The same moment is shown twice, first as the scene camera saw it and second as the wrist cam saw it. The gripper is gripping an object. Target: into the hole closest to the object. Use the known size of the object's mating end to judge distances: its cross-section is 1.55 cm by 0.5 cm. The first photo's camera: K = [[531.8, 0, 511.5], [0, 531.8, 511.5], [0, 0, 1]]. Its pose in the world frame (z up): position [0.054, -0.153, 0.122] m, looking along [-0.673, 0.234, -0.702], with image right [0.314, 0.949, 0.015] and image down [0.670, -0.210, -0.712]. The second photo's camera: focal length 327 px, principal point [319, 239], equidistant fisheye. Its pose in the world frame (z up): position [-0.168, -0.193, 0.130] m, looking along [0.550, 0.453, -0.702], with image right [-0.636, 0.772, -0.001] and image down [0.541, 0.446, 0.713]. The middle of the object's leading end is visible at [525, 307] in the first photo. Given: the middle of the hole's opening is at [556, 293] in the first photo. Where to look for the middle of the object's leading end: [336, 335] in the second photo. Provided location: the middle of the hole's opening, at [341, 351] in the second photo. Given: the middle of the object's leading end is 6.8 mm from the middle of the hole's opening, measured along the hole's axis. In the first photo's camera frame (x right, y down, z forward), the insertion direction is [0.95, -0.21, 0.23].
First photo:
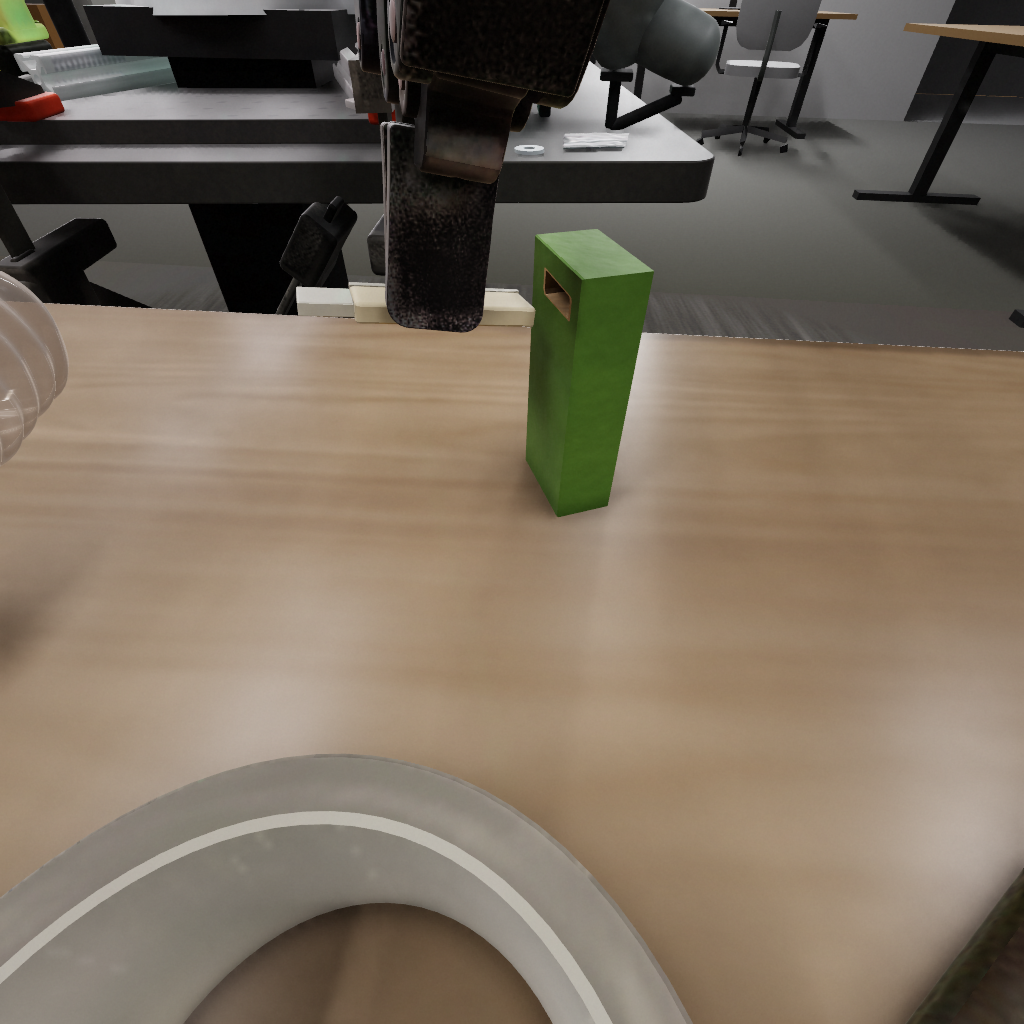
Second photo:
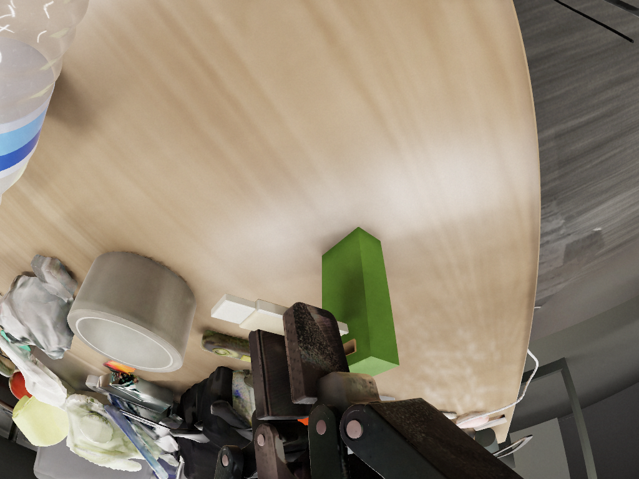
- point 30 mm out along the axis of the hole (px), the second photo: [286, 331]
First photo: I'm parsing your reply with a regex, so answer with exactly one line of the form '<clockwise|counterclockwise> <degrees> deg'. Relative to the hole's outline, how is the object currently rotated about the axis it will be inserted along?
counterclockwise 6 deg
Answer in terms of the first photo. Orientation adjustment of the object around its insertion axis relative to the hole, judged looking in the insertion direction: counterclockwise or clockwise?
clockwise
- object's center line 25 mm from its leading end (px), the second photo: [289, 324]
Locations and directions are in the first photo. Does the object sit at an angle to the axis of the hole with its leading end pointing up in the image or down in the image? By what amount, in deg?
8° down
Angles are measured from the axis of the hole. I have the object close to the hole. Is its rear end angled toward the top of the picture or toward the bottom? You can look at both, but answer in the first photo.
Top
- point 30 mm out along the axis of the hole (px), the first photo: [440, 308]
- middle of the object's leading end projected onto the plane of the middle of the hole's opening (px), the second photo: [347, 339]
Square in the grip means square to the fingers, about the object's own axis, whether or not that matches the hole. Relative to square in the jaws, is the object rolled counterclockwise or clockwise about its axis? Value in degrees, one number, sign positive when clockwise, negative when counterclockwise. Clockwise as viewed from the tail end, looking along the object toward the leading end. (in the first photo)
-1
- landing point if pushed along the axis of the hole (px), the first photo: [549, 304]
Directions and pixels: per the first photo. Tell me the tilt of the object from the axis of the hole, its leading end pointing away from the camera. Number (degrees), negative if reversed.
3
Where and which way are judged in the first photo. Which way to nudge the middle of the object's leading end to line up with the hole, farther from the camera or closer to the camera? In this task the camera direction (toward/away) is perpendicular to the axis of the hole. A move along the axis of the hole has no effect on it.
closer
